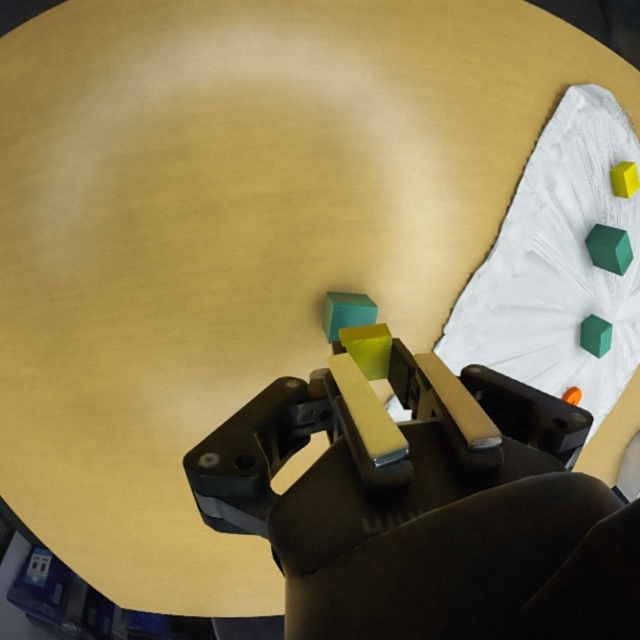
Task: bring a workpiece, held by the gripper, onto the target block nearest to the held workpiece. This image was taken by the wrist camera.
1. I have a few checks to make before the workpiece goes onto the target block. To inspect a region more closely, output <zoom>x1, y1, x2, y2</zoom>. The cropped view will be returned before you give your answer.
<zoom>290, 290, 410, 410</zoom>
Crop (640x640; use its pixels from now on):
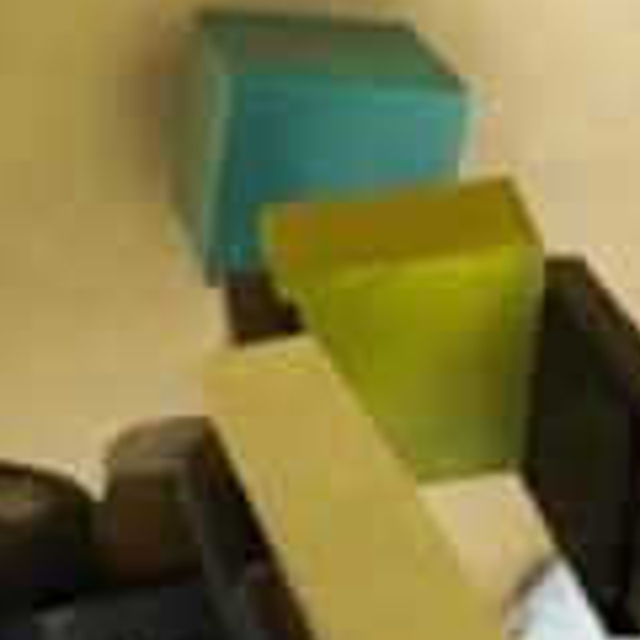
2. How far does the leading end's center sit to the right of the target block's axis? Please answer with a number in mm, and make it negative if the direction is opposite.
-2.1
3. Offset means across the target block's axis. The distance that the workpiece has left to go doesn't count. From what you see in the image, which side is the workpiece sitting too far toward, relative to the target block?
The left
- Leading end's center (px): (395, 301)
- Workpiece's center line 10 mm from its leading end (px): (410, 352)
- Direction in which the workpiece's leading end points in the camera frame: [-0.04, -0.43, 0.90]
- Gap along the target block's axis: 30.8 mm
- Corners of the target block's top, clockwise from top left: (234, 73), (475, 89), (435, 298), (204, 291)
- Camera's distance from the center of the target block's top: 20.5 cm
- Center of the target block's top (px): (339, 191)
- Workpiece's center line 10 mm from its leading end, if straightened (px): (423, 346)
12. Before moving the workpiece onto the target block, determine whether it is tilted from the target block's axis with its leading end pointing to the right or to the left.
Right
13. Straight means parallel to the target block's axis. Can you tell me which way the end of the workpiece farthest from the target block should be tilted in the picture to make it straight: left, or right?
Right
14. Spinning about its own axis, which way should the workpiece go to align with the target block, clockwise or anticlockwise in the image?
It should go clockwise.
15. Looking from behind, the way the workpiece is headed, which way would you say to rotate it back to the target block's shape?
Clockwise.
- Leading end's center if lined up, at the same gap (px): (413, 307)
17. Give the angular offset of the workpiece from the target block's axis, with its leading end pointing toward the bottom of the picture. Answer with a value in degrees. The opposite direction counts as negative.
-3
